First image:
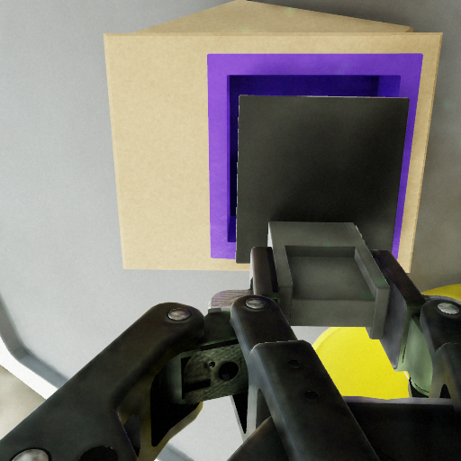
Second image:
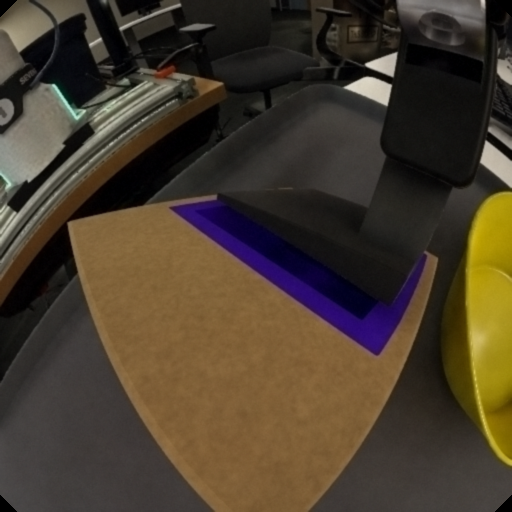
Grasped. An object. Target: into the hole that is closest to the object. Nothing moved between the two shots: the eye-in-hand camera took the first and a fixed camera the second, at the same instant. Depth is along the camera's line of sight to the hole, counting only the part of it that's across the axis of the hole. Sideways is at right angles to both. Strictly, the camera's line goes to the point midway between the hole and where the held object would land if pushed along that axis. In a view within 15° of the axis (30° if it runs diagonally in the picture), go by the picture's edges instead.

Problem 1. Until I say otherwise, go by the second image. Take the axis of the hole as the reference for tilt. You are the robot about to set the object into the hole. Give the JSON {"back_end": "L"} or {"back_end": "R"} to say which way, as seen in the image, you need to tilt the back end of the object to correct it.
{"back_end": "L"}
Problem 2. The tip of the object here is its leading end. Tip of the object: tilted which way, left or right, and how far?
2° to the left
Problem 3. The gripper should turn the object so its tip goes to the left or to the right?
So the tip goes to the right.
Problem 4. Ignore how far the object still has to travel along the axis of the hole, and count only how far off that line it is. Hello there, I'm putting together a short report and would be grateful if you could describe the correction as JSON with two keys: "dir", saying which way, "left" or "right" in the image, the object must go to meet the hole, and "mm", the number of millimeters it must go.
{"dir": "left", "mm": 5.8}
